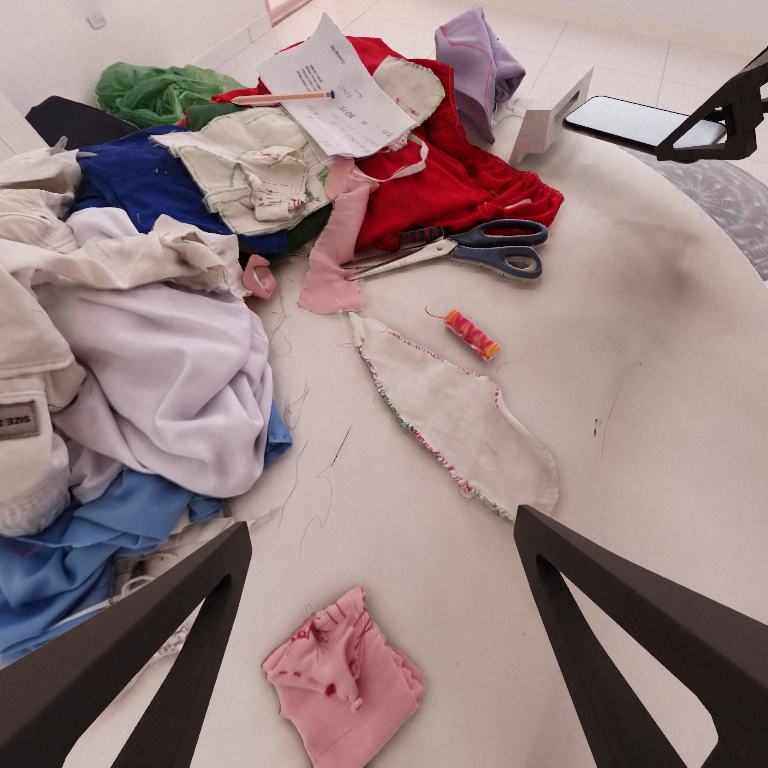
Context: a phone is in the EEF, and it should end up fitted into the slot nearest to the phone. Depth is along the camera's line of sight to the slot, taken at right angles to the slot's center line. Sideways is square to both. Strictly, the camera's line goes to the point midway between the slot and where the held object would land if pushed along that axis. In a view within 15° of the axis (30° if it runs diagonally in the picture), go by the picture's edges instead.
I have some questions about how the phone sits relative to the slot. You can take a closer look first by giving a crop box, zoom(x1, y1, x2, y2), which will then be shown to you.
zoom(448, 0, 768, 320)
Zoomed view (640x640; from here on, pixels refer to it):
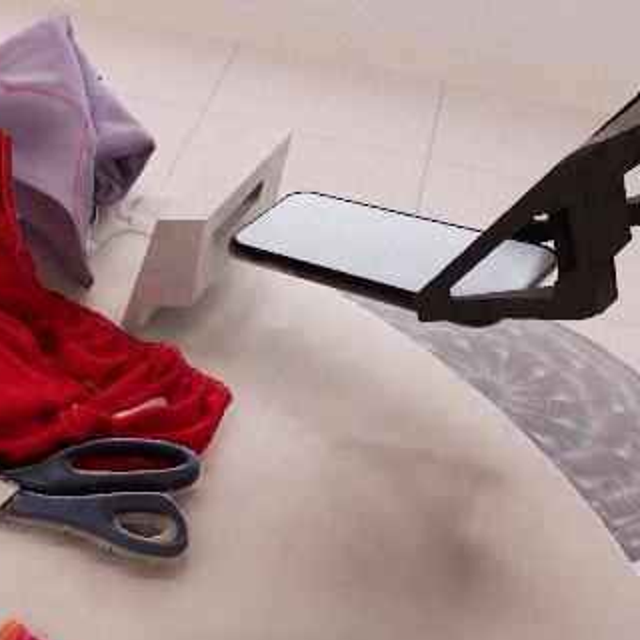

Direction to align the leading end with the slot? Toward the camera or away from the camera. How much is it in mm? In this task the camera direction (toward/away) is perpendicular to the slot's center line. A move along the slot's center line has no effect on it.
Unclear from this view: probably between 17.0 mm toward and 2.0 mm away. I'd look again from closer, or from another side.

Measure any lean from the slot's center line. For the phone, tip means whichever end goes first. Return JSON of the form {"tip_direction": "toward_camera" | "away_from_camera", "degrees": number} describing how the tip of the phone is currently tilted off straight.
{"tip_direction": "away_from_camera", "degrees": 8}

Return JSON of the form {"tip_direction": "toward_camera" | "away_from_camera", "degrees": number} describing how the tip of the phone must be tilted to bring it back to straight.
{"tip_direction": "toward_camera", "degrees": 8}

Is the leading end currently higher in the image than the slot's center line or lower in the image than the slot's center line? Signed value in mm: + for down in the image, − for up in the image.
+2.3

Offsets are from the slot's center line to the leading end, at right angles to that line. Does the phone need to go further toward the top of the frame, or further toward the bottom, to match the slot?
Further toward the top
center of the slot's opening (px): x=236, y=215
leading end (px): x=256, y=220
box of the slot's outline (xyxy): [208, 178, 264, 254]
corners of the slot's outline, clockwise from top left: x=264, y=178, x=259, y=198, x=208, y=254, x=211, y=233
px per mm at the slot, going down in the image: 2.1
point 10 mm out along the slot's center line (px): x=253, y=215
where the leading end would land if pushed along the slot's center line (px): x=237, y=220
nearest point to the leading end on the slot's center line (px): x=255, y=215
